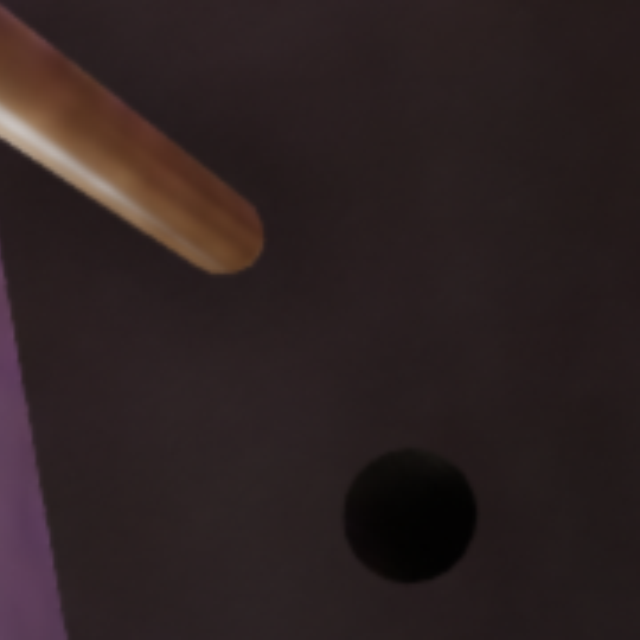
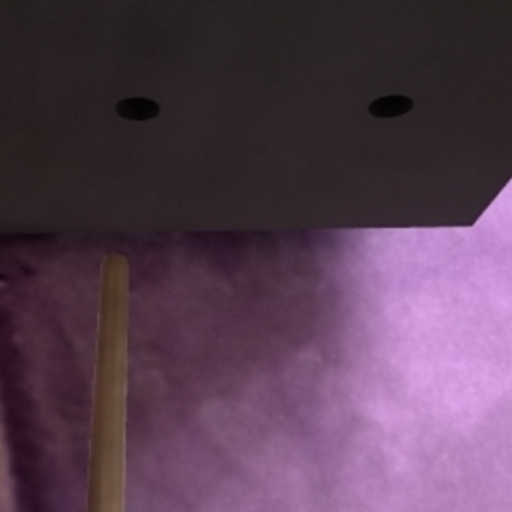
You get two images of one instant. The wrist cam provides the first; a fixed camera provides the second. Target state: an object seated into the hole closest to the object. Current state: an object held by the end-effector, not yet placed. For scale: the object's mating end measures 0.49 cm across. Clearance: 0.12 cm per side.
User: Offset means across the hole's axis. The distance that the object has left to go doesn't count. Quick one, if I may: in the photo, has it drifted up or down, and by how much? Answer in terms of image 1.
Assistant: Up, 8.5 mm

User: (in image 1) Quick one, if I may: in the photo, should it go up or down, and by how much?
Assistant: Down, 8.5 mm

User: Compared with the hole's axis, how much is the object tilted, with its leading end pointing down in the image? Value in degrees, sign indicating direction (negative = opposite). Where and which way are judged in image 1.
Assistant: 0.3

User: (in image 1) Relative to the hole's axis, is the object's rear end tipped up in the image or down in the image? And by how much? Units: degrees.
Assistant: 0.3° up

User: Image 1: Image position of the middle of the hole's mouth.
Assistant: [409, 515]

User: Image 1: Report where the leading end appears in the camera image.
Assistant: [236, 244]

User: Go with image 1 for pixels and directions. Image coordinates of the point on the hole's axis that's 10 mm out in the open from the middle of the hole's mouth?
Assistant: [334, 468]

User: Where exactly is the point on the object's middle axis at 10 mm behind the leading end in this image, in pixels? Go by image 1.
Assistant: [149, 180]

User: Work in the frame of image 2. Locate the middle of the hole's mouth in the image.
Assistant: [137, 109]

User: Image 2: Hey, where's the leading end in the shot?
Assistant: [115, 255]

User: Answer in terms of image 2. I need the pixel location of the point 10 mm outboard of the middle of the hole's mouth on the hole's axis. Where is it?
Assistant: [136, 166]

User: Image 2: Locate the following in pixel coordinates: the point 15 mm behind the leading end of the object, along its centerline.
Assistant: [111, 356]

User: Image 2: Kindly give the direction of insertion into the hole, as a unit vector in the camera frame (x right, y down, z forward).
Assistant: [-0.02, -0.86, 0.51]

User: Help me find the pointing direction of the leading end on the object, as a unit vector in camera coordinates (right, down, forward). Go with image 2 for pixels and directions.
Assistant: [-0.02, -0.86, 0.50]

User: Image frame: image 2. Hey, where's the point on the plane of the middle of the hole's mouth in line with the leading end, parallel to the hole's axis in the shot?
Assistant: [120, 133]

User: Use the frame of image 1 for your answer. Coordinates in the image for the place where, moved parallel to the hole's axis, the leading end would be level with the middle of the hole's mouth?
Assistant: [399, 360]

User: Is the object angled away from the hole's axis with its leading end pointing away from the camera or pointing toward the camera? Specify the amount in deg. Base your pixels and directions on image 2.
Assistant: 0.3° toward

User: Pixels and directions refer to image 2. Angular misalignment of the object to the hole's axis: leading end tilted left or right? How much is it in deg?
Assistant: 0.0°
